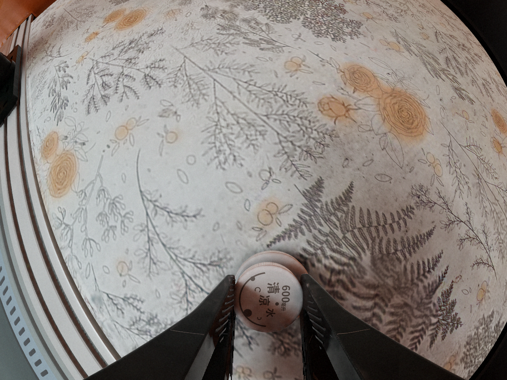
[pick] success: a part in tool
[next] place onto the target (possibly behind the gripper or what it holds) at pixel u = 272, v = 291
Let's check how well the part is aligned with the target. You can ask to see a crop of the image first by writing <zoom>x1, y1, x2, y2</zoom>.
<zoom>160, 200, 340, 380</zoom>
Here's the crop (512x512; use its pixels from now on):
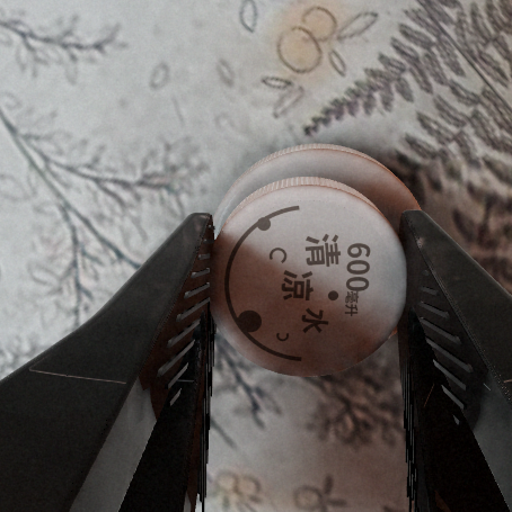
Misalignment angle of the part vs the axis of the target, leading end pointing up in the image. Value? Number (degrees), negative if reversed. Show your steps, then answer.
Leading end at [305, 265]
10 mm back along its center line: [306, 277]
If it were straight, that would be at [306, 279]
The difference has a component of 2.0 px up in the image
At about 6.57 px/mm, that's 2.0 / 6.57 = 0.3 mm
Its back end leans asin(0.3 / 10) = 2° that way, so its leading end points down in the image
Final answer: -2
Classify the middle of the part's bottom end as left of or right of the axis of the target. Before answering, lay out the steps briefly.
Leading end at [305, 265], target at [319, 261]
Gap along the axis ≈ 5.5 mm
Pushed straight on, it lands at [305, 259]
Its miss has a component of 13.6 px left
Scale that way ≈ 6.03 px/mm
Offset = 13.6 / 6.03 = 2.3 mm
Final answer: left
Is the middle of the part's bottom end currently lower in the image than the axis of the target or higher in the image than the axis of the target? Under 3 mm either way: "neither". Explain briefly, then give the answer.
Leading end at [305, 265], target at [319, 261]
Gap along the axis ≈ 5.5 mm
Pushed straight on, it lands at [305, 259]
Its miss has a component of 1.8 px up in the image
Scale that way ≈ 5.72 px/mm
Offset = 1.8 / 5.72 = 0.3 mm
Final answer: neither
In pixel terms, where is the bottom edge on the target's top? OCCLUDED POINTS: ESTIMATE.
[318, 366]
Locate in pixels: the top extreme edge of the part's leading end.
[305, 176]
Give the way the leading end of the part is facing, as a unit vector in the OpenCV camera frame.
[0.04, 0.26, 0.96]
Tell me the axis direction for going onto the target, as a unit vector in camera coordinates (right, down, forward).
[0.05, 0.23, 0.97]
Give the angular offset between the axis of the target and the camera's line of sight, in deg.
12 degrees
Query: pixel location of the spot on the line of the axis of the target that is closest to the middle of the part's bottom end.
[320, 267]
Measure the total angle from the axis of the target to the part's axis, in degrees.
2 degrees
